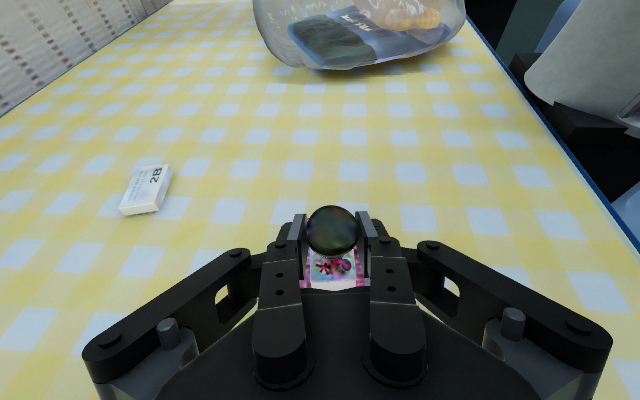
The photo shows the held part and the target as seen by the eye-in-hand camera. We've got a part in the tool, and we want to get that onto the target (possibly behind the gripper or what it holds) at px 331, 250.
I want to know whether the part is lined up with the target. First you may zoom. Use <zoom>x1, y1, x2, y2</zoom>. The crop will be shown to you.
<zoom>280, 180, 420, 320</zoom>
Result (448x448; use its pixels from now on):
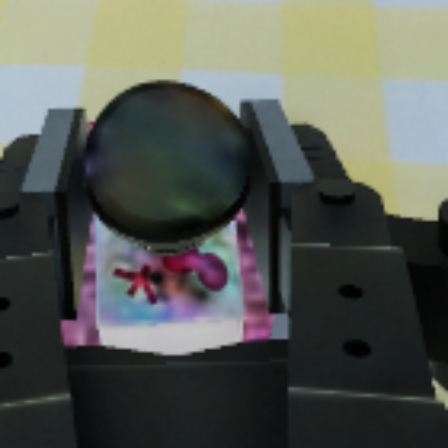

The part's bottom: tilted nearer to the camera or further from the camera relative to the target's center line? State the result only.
Further

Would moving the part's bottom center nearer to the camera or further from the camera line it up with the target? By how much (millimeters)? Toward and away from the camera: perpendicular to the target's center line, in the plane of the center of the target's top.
Further, 1.9 mm
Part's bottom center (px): (165, 205)
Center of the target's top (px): (165, 226)
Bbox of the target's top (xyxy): [94, 140, 247, 326]
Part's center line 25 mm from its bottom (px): (163, 158)
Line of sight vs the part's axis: 19 degrees
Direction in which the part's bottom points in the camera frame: [0.05, 0.48, 0.88]
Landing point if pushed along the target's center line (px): (166, 234)
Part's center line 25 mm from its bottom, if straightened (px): (162, 135)
